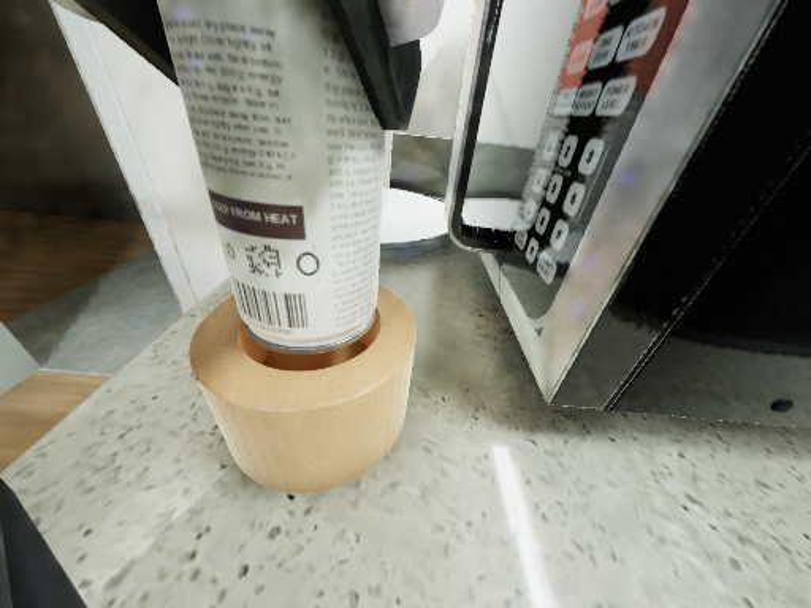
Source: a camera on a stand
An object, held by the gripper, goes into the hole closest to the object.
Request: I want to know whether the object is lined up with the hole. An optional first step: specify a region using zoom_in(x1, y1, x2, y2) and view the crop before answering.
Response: zoom_in(40, 0, 510, 470)
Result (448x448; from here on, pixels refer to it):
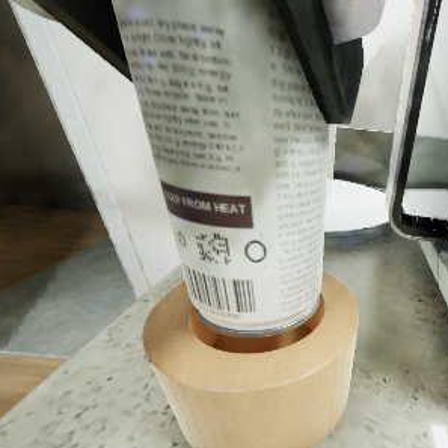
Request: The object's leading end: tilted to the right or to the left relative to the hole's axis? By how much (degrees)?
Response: Left, 1 deg
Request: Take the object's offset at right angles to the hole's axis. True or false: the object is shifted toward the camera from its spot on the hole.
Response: False
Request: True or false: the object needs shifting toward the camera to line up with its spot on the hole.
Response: True
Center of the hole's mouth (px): (261, 305)
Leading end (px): (261, 298)
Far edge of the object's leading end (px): (257, 270)
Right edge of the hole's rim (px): (323, 298)
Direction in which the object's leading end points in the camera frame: [-0.10, 0.84, 0.54]
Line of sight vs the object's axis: 55 deg
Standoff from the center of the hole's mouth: 1.6 mm
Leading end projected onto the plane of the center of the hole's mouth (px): (261, 301)
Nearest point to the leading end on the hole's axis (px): (260, 302)
